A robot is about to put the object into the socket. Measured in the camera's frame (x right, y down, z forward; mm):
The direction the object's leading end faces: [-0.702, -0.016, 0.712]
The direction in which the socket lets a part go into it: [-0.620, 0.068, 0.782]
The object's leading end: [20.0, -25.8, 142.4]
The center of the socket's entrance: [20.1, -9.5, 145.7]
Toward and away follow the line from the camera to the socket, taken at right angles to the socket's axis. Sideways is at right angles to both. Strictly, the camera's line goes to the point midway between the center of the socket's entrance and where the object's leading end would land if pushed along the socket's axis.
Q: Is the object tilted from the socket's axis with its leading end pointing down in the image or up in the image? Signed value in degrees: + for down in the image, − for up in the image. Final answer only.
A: -6.0
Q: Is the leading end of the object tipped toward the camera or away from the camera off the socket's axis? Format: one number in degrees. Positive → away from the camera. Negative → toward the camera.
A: -4.9
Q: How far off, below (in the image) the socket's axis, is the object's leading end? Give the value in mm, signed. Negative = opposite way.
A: -16.1
